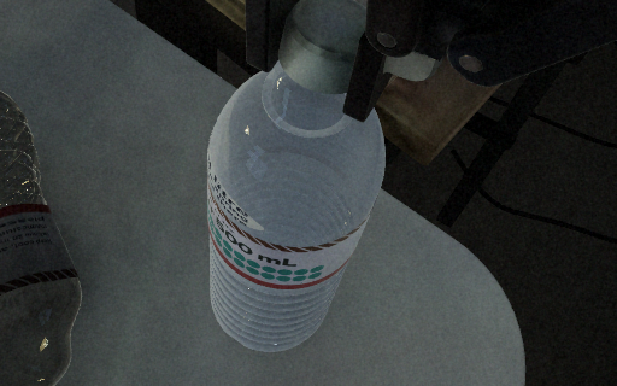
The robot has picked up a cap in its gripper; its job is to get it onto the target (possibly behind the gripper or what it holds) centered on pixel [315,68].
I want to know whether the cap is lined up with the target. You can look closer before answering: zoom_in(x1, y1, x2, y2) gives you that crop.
zoom_in(210, 0, 380, 170)
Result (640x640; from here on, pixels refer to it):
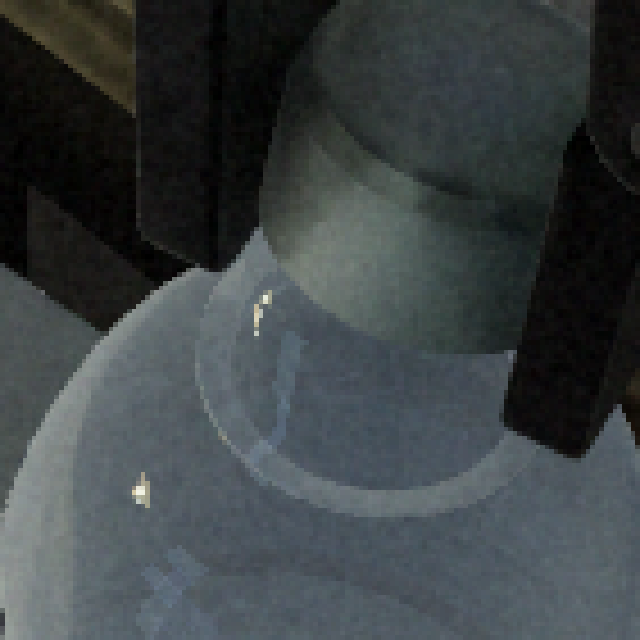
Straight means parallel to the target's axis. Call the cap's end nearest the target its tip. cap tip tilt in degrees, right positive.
-5
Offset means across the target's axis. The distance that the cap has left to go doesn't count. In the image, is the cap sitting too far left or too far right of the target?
Right
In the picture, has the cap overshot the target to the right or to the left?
It has overshot to the right.
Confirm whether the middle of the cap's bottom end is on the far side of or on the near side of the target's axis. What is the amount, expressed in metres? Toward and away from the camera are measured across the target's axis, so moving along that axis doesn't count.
far side, 0.001 m
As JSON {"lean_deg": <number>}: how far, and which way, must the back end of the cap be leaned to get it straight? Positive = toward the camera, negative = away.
{"lean_deg": 7}
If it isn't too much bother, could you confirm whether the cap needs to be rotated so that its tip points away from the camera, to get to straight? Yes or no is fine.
Yes
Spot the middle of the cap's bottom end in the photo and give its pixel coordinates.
(429, 224)
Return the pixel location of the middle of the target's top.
(400, 257)
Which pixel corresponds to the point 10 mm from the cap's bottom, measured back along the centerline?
(461, 126)
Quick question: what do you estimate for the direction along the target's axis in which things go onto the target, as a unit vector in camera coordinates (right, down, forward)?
[-0.12, 0.49, 0.86]
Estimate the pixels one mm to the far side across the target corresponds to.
10.0
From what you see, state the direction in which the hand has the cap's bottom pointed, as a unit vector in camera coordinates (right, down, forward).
[-0.22, 0.57, 0.79]
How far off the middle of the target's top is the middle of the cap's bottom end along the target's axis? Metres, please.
0.003 m
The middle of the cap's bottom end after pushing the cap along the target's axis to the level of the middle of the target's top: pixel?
(424, 250)
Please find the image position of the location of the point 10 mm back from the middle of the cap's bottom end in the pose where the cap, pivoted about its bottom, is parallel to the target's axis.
(448, 135)
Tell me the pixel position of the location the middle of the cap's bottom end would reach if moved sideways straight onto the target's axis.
(405, 231)
